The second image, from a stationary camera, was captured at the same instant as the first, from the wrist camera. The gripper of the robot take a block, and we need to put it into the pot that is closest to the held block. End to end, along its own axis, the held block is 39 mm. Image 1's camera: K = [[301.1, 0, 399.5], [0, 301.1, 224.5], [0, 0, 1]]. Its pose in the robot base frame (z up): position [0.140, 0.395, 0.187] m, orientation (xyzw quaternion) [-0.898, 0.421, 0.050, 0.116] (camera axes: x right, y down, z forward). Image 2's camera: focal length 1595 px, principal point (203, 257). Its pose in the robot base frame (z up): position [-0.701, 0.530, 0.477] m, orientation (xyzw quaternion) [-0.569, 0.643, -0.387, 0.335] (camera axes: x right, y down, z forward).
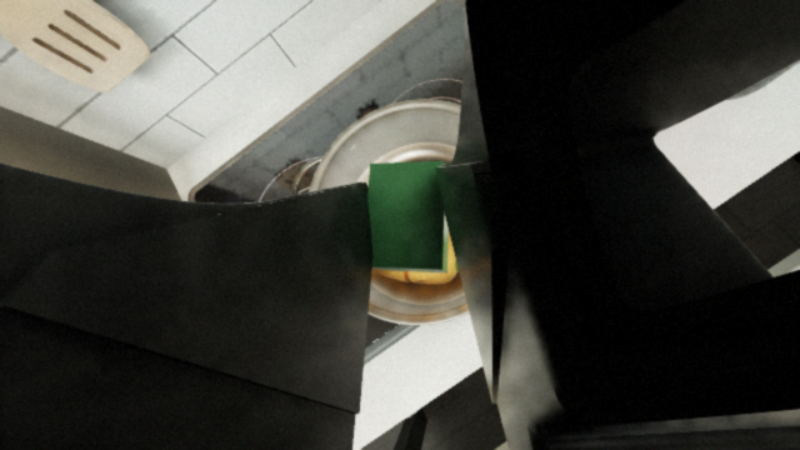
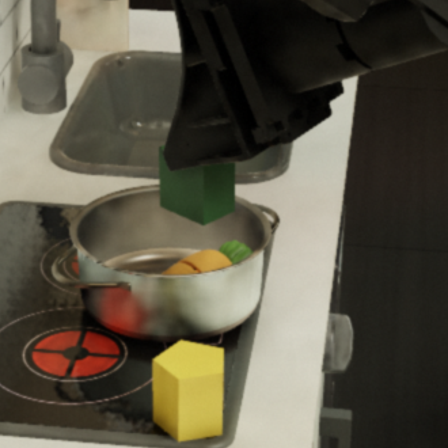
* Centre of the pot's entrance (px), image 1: (413, 205)
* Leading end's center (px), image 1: (419, 231)
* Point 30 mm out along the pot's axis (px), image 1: (402, 189)
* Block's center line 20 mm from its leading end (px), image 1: (412, 223)
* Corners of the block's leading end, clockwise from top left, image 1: (393, 193), (449, 193), (447, 273), (389, 270)
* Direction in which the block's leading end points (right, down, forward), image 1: [0.19, 0.18, 0.96]
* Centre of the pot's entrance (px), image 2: (170, 227)
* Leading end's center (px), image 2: (197, 208)
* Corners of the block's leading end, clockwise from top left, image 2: (159, 206), (191, 192), (234, 211), (203, 225)
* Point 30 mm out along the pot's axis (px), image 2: (170, 182)
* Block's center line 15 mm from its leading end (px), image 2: (197, 186)
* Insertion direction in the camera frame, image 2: [-0.01, 0.88, 0.47]
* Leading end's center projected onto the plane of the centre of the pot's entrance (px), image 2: (197, 233)
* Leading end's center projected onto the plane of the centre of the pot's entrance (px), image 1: (423, 236)
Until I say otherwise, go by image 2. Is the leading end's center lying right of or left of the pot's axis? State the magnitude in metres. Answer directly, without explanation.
0.0159 m right
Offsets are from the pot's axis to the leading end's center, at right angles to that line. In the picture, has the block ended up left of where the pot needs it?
No
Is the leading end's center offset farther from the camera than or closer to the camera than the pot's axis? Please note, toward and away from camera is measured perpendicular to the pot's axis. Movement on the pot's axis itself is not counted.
Closer
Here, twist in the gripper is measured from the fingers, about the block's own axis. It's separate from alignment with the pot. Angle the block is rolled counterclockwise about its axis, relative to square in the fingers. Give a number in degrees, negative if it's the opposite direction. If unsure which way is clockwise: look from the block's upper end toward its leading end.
-11
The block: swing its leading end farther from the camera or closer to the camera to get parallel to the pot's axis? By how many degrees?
0 degrees
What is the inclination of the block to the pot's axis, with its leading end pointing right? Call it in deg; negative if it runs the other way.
1
